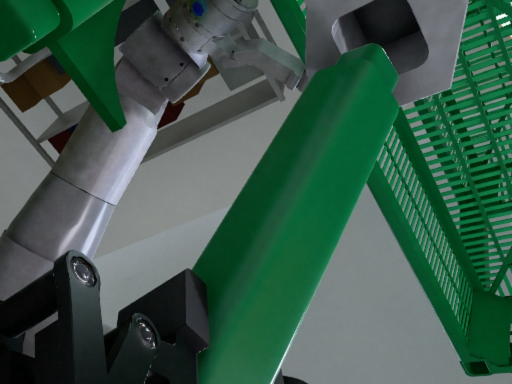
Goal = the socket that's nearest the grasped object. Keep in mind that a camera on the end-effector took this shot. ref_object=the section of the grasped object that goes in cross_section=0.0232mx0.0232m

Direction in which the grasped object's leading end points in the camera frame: [0.44, -0.73, 0.53]
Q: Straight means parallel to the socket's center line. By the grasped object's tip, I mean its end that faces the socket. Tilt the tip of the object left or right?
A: Left
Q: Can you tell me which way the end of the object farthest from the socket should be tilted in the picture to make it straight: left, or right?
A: Right
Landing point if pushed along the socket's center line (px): (372, 58)
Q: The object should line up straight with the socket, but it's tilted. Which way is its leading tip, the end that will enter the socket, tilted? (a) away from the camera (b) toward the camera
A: b
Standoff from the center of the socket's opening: 6.7 mm
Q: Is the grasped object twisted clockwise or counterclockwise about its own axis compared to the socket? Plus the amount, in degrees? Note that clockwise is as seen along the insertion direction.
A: Counterclockwise, 2 degrees
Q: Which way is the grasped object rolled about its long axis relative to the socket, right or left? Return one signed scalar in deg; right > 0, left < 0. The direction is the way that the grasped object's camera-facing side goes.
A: -2
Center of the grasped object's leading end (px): (369, 67)
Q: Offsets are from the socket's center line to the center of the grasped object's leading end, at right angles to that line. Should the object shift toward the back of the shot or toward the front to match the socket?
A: Toward the front
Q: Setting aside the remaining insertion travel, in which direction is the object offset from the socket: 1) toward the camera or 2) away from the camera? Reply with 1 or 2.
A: 2
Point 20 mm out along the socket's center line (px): (371, 69)
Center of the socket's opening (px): (379, 42)
